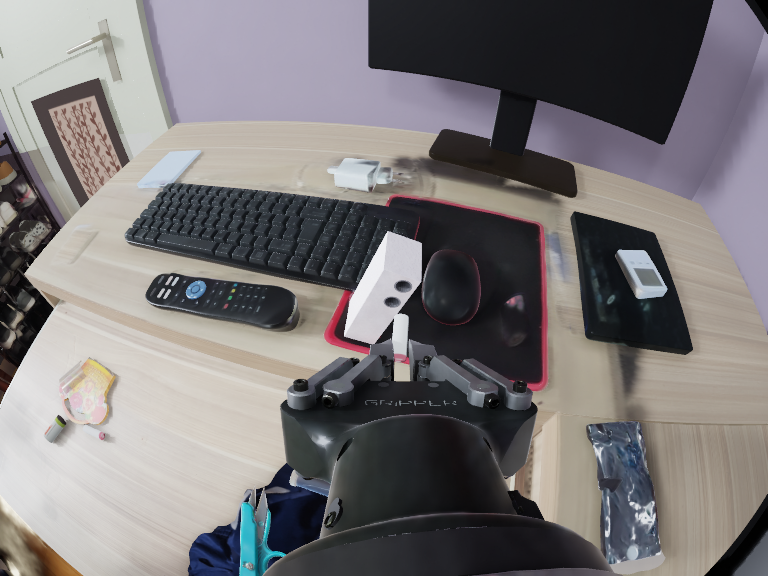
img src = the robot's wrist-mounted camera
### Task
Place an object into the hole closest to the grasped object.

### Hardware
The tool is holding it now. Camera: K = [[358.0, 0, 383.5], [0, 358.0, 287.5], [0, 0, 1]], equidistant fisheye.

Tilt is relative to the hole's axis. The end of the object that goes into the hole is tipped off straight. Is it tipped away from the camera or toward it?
toward

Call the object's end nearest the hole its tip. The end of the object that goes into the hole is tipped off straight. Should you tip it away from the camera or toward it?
away
